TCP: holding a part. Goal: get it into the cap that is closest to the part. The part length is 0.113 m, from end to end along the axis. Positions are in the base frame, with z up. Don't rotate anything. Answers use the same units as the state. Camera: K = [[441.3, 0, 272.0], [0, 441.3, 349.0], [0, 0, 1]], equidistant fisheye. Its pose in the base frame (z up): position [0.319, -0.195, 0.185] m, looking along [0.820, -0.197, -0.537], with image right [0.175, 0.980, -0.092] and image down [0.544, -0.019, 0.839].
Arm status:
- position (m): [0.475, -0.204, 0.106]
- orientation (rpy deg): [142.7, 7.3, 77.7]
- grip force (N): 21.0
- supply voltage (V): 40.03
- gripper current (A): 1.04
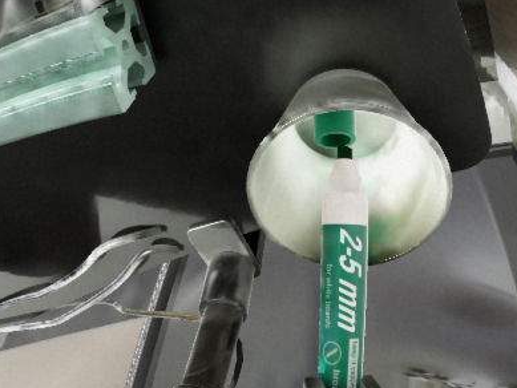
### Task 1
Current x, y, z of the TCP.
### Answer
[0.475, -0.204, 0.106]
